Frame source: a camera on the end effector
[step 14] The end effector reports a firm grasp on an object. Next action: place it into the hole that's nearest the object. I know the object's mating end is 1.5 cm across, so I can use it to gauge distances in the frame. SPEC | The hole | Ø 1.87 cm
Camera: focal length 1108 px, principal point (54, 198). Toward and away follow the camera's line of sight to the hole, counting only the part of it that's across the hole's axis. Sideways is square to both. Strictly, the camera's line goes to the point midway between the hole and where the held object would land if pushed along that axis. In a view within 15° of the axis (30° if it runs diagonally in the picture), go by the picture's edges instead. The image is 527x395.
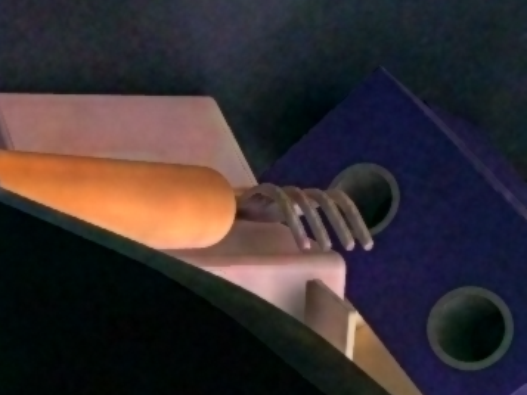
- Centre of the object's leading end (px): (203, 206)
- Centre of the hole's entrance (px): (469, 328)
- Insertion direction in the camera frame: [0.59, 0.23, 0.77]
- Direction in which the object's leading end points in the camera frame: [0.63, 0.01, 0.78]
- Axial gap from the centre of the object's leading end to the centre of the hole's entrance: 138.0 mm
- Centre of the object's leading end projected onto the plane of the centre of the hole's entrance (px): (448, 316)
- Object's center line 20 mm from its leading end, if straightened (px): (143, 180)
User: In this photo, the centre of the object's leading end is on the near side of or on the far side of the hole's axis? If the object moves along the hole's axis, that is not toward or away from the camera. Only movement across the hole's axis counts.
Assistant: Far side
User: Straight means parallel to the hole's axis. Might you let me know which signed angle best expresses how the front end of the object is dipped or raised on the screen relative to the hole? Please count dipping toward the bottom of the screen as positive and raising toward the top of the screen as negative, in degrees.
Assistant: -12°
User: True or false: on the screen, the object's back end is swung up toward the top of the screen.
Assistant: False
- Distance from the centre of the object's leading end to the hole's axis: 6.5 mm
